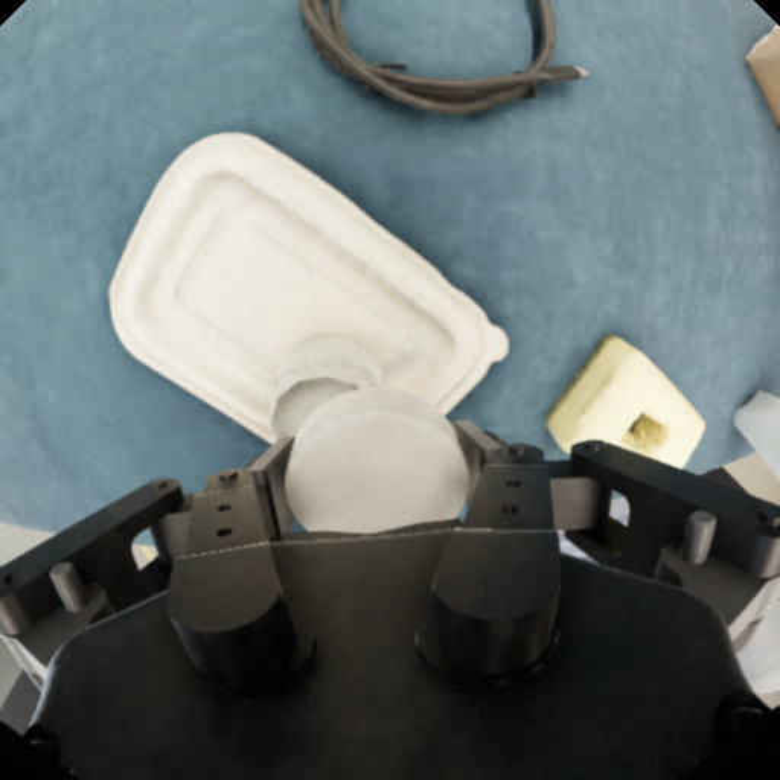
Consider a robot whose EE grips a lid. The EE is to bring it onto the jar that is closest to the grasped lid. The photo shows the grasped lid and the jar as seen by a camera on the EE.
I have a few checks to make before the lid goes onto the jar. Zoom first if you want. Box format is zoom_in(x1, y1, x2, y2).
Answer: zoom_in(200, 240, 560, 600)
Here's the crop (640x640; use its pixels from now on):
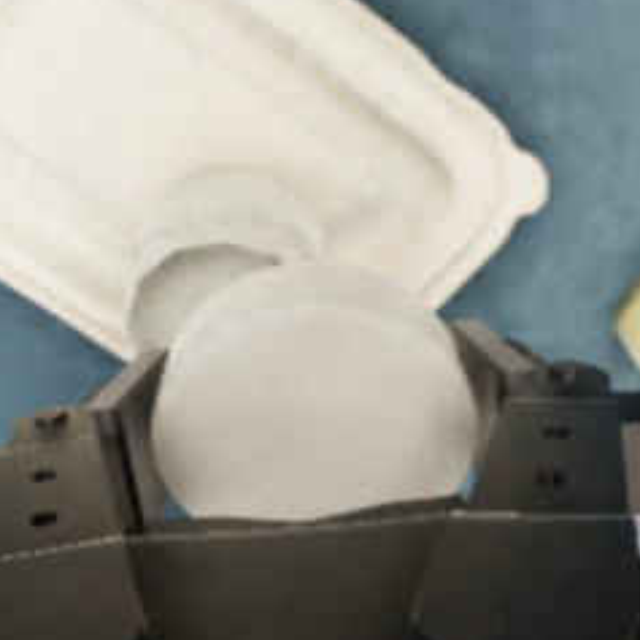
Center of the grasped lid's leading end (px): (312, 395)
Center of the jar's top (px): (222, 331)
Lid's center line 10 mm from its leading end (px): (314, 430)
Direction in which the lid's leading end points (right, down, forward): [-0.06, -0.42, 0.90]
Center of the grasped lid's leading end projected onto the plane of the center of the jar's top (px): (305, 303)
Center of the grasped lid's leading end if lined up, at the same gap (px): (211, 426)
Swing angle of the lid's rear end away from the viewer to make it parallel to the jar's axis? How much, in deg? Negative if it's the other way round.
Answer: 2
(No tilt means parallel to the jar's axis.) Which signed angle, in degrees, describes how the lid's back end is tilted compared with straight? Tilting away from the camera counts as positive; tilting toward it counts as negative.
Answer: -2°
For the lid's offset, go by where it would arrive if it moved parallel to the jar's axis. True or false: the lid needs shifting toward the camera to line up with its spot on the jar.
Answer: False
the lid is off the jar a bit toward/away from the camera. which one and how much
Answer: toward, 8.1 mm
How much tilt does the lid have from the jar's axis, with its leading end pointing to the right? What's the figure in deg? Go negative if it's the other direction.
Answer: 1
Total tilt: 3°
